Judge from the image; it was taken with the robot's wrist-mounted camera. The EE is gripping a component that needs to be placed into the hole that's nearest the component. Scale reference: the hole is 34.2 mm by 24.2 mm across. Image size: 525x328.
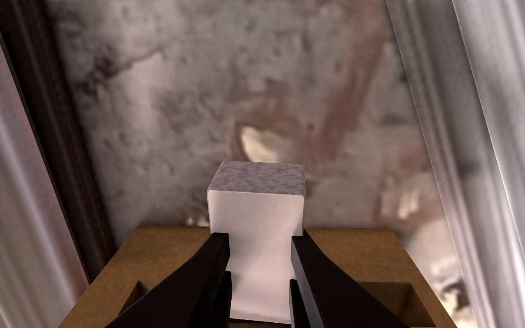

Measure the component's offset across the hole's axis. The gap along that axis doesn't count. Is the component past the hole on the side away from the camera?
No

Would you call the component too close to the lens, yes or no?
Yes

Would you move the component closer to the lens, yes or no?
No

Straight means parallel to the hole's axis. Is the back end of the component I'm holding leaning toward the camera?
Yes.

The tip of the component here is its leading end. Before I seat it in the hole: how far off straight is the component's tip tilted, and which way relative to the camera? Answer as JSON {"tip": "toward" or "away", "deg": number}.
{"tip": "away", "deg": 6}

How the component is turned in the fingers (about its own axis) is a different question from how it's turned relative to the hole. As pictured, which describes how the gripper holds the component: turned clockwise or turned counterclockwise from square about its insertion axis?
It's held turned clockwise from square.

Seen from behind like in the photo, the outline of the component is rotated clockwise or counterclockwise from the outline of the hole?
clockwise
